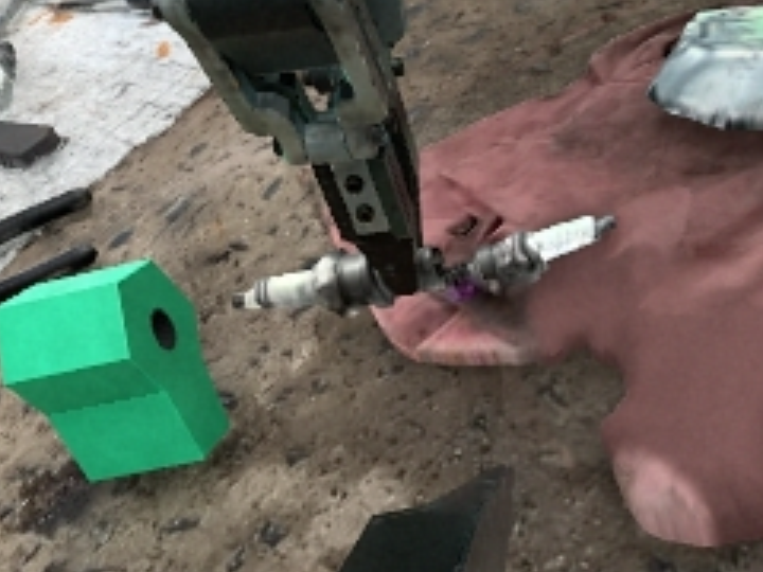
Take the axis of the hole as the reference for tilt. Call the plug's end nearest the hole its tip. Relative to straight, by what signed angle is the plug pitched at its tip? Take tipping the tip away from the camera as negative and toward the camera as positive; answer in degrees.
-11°
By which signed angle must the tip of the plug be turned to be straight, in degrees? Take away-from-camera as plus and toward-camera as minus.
-11°
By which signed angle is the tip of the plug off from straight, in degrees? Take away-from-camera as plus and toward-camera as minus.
+11°
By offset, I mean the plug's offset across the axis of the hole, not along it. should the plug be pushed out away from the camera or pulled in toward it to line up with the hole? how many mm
pushed out away from the camera, 6.2 mm
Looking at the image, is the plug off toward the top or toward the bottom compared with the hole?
It's off toward the top of the image.
